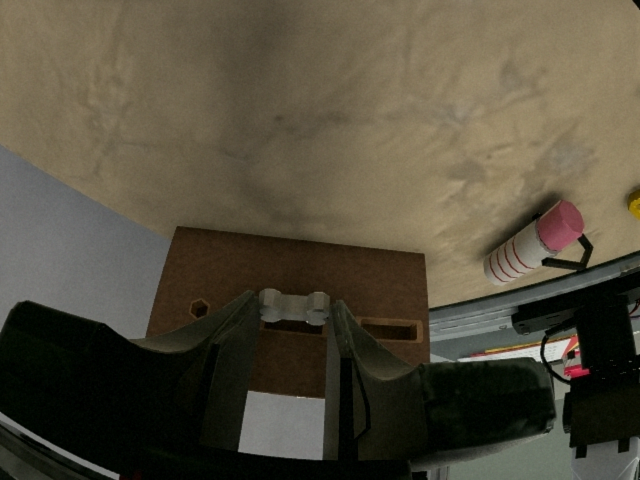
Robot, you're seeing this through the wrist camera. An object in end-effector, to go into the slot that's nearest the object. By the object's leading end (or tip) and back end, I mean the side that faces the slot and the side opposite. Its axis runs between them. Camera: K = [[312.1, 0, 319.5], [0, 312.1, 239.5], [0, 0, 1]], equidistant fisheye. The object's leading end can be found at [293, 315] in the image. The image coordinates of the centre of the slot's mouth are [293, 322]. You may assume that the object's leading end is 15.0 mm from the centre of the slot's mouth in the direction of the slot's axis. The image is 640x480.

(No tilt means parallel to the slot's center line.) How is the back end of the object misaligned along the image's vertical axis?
Tilted up
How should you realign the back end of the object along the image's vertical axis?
Tilt it down
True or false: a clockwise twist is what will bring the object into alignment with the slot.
True
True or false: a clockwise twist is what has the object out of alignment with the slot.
False
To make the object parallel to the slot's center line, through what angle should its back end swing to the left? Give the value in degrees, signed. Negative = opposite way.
-1
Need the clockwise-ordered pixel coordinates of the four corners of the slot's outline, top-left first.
[264, 308], [325, 315], [323, 334], [261, 328]
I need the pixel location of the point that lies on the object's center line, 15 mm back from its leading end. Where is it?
[293, 301]
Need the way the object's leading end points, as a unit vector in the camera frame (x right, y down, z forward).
[-0.08, 0.62, 0.78]
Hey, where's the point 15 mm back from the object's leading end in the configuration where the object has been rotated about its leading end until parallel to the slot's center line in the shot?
[294, 306]
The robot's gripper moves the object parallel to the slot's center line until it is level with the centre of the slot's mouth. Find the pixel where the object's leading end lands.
[293, 322]
